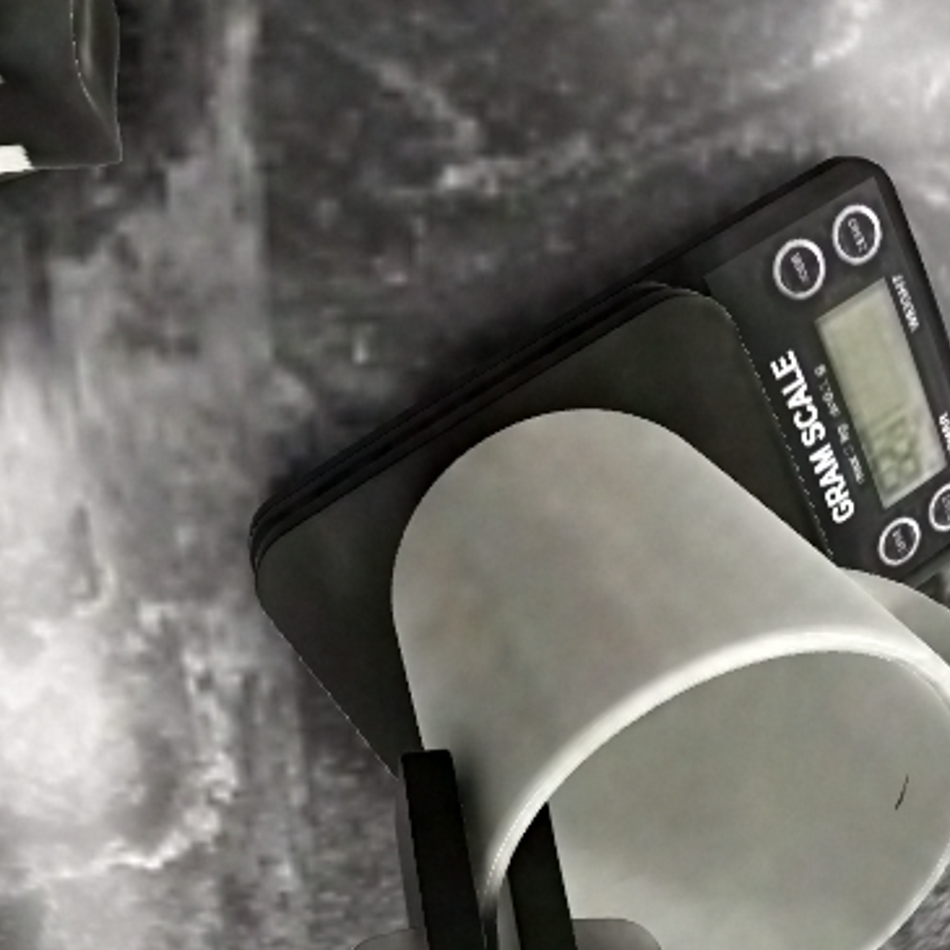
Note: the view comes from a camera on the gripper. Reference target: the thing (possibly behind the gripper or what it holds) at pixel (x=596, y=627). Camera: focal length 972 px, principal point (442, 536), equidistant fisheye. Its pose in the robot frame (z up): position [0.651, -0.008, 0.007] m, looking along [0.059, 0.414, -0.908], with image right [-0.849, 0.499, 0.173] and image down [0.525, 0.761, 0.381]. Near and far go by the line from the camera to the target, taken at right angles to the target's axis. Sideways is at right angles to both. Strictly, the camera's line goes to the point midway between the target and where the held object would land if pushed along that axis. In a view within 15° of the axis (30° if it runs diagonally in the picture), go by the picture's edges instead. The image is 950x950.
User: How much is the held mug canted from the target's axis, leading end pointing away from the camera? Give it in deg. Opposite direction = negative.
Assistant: -1.1
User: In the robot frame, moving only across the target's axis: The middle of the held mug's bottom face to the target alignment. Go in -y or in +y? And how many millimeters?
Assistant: +y, 24 mm
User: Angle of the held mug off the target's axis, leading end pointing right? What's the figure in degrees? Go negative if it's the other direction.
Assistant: 1.2
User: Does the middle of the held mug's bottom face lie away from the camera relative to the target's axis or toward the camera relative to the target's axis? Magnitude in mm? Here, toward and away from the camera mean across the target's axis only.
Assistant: Toward, 24 mm
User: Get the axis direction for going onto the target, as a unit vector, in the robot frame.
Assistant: [0.00, 0.00, -1.00]
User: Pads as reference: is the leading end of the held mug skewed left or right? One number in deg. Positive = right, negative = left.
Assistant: -0.7
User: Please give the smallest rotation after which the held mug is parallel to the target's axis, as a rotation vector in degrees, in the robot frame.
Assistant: [1, -1, 0]
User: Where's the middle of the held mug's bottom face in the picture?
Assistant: (569, 579)
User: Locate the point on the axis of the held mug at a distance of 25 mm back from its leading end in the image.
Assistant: (603, 634)
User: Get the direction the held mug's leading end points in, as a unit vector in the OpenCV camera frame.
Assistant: [-0.17, -0.41, 0.90]
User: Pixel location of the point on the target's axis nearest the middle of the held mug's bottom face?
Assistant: (613, 654)
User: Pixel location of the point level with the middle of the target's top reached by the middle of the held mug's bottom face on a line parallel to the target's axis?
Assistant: (552, 554)
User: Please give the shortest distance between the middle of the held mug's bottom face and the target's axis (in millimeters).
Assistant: 24 mm
